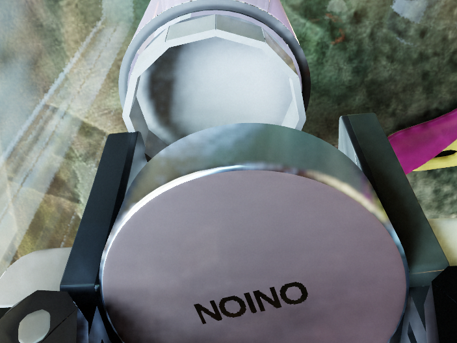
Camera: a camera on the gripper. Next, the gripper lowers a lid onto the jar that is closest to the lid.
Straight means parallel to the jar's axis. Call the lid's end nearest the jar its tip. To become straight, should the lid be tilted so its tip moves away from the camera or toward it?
It should be tilted so its tip moves toward the camera.
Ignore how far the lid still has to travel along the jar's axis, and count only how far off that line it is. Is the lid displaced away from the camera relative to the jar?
Yes
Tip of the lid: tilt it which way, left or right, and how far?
2° to the left
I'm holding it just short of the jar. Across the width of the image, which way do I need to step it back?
To the left.
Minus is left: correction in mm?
-5.4 mm
